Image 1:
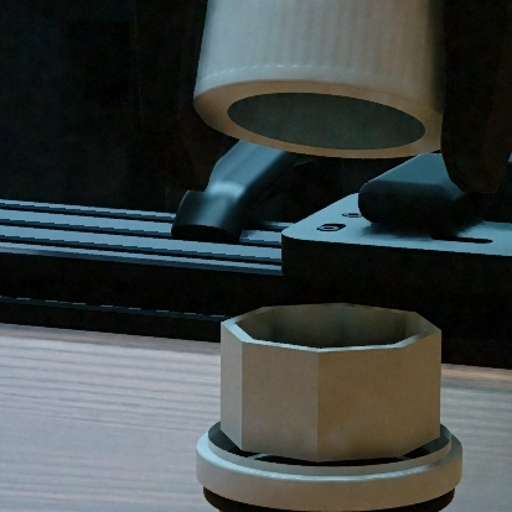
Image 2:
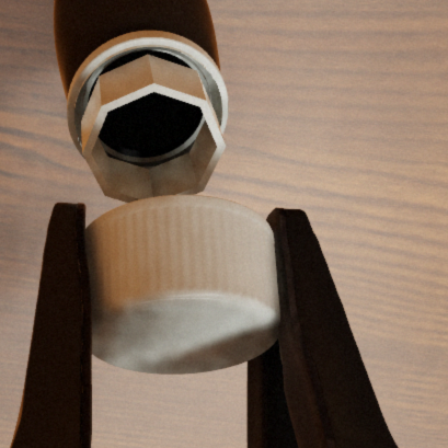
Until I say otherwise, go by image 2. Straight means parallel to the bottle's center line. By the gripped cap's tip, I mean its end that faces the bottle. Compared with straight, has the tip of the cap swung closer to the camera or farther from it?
closer

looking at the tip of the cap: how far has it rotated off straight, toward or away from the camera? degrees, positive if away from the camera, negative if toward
-25°

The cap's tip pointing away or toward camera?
toward

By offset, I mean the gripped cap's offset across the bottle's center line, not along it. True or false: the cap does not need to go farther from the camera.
True

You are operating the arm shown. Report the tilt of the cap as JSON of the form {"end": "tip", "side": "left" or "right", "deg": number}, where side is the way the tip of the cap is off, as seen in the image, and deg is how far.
{"end": "tip", "side": "right", "deg": 6}

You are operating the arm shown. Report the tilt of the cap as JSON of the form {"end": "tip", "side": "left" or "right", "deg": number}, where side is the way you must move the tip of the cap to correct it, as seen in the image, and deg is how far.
{"end": "tip", "side": "left", "deg": 6}

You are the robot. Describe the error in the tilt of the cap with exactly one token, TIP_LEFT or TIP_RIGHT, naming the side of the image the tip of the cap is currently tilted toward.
TIP_RIGHT
